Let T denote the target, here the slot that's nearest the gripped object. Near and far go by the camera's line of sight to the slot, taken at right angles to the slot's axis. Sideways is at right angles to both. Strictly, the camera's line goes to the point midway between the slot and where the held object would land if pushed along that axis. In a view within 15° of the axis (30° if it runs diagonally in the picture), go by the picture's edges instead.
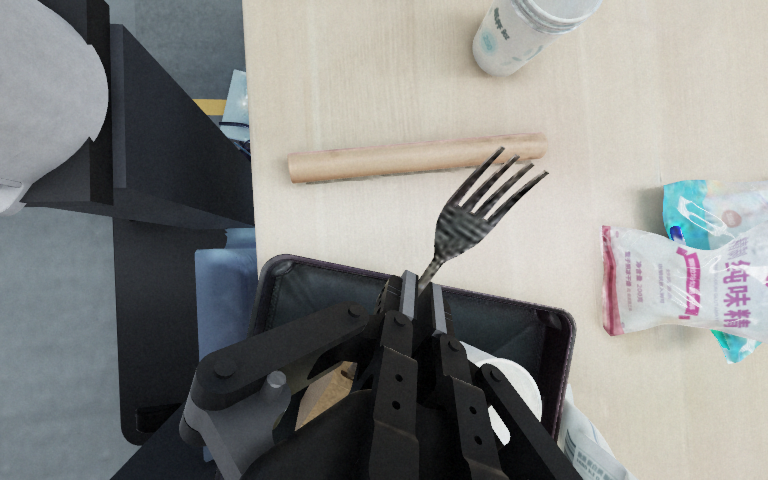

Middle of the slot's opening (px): (348, 376)
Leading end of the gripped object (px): (350, 377)
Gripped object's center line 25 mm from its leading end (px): (365, 357)
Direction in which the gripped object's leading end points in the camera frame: [-0.43, 0.72, 0.55]
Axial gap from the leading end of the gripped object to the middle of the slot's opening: 2.0 mm
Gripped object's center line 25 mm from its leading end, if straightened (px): (368, 352)
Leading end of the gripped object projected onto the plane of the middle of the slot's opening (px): (349, 379)
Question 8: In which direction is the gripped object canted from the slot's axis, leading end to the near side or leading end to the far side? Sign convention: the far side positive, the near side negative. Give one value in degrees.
12
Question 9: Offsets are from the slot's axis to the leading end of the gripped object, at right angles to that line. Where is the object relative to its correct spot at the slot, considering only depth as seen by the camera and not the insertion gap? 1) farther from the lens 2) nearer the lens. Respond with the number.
2
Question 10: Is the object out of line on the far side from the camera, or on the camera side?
On the camera side, 1.9 mm.
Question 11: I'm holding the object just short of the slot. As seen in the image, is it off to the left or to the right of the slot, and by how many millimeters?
To the right, 1.7 mm
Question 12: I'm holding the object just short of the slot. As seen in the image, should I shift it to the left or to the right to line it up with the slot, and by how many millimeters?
To the left, 1.7 mm
